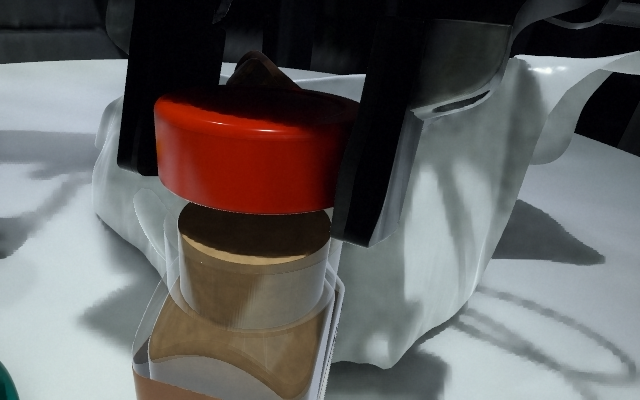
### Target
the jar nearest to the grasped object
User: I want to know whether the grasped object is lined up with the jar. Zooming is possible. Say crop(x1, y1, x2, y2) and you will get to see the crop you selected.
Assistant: crop(50, 10, 440, 400)
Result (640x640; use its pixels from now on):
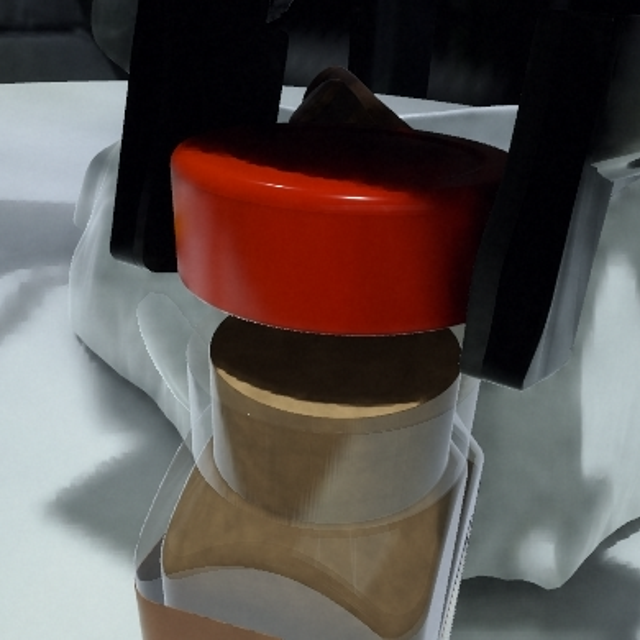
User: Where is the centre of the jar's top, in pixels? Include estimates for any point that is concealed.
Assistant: (340, 341)
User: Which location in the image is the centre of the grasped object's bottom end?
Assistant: (355, 263)
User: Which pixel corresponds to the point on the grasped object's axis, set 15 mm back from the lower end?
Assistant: (358, 151)
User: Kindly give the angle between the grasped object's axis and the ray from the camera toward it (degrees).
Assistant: 69.4°
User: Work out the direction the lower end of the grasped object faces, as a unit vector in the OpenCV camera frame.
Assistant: [-0.08, 0.91, 0.41]
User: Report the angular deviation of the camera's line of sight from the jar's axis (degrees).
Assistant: 58.7°
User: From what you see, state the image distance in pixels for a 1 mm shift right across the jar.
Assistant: 7.6
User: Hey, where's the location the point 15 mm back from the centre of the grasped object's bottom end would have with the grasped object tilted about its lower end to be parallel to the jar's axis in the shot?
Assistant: (362, 153)
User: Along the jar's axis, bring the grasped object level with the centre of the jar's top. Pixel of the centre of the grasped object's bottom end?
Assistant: (351, 320)
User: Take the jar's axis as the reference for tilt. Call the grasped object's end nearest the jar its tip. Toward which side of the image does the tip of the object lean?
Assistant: Right
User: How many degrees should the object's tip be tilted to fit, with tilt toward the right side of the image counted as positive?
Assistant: -2.1°
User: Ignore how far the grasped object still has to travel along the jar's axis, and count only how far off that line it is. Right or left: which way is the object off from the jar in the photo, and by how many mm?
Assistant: Right, 1.4 mm
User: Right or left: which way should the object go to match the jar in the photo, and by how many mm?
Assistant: Left, 1.4 mm
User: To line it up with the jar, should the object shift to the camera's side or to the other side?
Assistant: the camera's side
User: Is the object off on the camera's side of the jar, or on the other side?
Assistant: the other side
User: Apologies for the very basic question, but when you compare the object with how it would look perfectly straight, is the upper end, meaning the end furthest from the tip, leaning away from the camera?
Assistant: Yes
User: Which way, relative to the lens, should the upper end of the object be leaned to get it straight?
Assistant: Toward the lens
